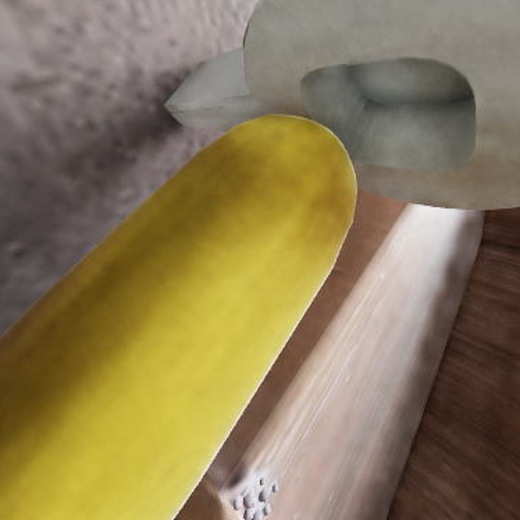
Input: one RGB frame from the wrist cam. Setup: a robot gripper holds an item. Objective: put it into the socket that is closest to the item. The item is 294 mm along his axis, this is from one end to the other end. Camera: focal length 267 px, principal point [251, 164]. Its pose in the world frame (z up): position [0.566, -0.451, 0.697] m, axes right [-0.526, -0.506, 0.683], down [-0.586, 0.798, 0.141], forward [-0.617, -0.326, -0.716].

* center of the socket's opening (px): [377, 123]
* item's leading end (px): [310, 150]
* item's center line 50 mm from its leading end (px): [142, 349]
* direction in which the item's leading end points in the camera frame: [0.64, -0.70, 0.31]
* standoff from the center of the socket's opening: 9.2 mm
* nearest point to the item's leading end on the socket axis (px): [361, 158]
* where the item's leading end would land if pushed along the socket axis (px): [326, 120]
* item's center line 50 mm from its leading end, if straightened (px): [181, 381]
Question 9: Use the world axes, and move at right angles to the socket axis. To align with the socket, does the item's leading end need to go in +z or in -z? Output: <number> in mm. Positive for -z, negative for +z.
-12.0
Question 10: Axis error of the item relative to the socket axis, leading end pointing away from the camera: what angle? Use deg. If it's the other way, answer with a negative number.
2
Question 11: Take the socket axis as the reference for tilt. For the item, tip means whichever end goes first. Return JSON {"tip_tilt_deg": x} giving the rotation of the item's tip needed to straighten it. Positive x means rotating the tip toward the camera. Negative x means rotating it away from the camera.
{"tip_tilt_deg": 2}
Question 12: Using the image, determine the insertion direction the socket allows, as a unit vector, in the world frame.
[0.00, -1.00, 0.00]
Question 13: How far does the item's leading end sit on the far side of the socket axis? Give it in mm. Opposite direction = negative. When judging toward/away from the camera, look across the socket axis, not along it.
6.2
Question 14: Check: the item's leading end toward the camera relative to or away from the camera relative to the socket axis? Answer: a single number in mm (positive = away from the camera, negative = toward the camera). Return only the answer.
6.2
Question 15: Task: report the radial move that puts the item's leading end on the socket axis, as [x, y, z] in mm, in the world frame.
[-0.6, 0.0, 12.0]
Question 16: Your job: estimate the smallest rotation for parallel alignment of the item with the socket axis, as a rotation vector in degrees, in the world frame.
[7, 0, 7]
